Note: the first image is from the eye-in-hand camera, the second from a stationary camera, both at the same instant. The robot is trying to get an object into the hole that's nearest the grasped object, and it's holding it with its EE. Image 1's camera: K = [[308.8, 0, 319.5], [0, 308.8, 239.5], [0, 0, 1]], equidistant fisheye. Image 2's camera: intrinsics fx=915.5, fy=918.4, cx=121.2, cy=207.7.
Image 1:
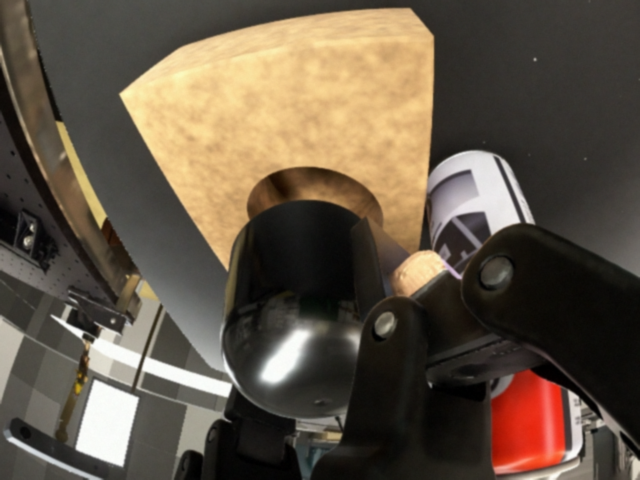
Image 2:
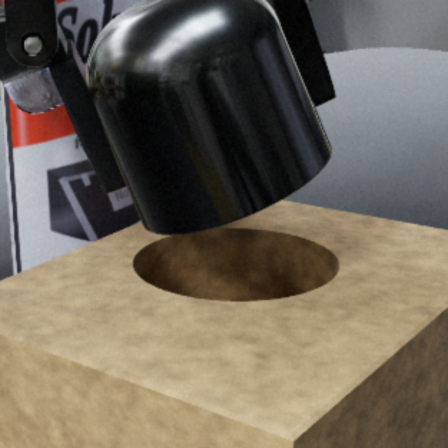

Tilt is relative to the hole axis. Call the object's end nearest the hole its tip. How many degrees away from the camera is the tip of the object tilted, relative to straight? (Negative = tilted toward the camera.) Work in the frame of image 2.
4°

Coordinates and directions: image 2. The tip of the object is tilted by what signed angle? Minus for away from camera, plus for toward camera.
-4°

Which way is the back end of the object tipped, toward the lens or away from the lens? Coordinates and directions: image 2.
Toward the lens

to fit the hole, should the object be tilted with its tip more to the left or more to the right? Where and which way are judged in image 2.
left

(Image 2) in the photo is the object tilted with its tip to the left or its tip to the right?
right

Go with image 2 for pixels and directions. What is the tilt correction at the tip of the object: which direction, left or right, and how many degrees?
Left, 22°
